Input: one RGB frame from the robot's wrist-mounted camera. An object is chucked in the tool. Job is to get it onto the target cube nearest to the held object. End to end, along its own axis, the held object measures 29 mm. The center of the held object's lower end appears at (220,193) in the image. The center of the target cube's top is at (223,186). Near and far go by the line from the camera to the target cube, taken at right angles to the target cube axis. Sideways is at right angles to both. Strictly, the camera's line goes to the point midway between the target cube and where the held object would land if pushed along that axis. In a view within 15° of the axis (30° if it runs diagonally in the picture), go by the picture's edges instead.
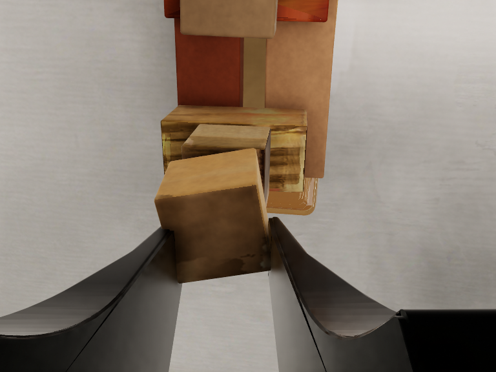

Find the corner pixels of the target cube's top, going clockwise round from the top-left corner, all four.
(180,144), (265,148), (263,226), (183,221)

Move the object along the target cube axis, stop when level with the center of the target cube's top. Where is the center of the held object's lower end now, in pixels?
(222,187)

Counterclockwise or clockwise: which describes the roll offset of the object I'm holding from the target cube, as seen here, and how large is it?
Counterclockwise, 10°.

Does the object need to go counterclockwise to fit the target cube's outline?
No

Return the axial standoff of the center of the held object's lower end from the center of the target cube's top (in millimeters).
5

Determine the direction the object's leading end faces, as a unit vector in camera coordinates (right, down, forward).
[0.00, -0.42, 0.91]

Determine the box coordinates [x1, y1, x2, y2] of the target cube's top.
[180, 144, 265, 226]

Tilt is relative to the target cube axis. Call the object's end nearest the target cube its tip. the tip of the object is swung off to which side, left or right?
left

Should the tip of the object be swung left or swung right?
It should be swung right.

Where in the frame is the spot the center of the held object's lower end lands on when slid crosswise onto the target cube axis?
(220,191)

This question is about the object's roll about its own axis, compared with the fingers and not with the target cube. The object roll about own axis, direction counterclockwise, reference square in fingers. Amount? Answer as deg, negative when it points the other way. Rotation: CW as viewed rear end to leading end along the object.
+9
